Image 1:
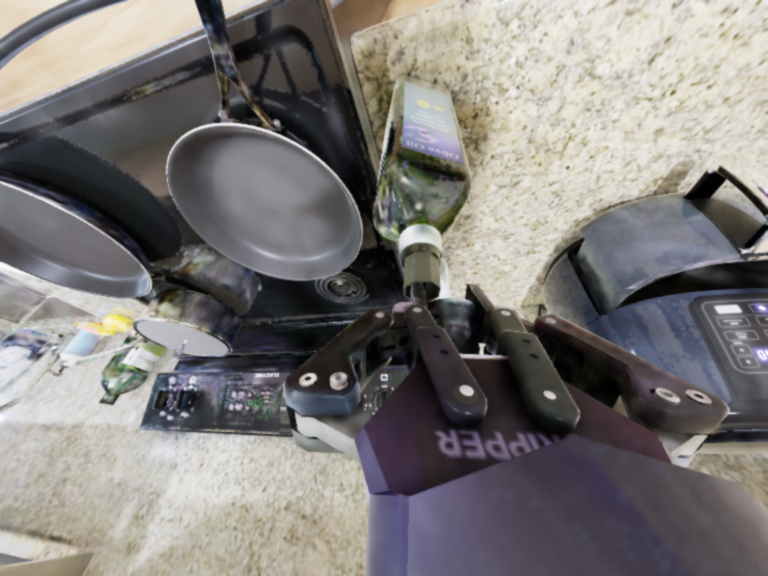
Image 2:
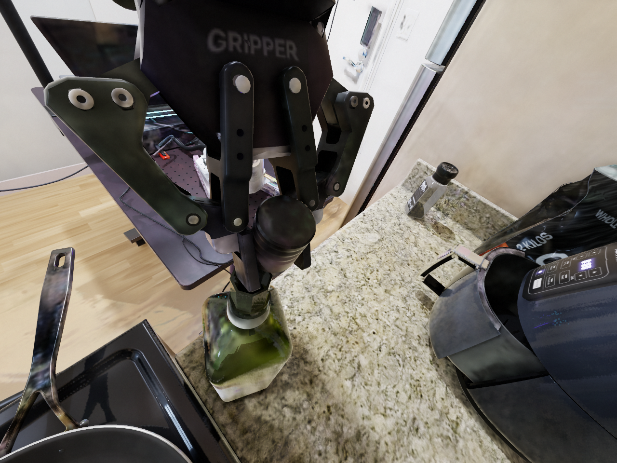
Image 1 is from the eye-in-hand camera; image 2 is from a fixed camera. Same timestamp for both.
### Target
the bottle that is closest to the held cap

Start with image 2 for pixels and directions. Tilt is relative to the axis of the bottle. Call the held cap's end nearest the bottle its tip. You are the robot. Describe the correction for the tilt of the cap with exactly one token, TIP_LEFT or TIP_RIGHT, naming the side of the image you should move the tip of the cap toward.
TIP_RIGHT

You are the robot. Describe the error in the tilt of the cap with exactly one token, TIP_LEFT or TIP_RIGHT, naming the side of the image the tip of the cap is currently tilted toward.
TIP_LEFT

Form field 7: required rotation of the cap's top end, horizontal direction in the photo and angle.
Left, 7°

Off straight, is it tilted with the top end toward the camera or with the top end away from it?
Top toward

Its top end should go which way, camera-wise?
Away from the camera.

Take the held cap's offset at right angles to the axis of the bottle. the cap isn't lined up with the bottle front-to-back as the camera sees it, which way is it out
back, away from the camera

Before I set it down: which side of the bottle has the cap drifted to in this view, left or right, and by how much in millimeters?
Right, 10 millimeters

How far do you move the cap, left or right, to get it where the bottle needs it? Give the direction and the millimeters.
10 mm left

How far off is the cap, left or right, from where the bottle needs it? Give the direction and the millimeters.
10 mm right
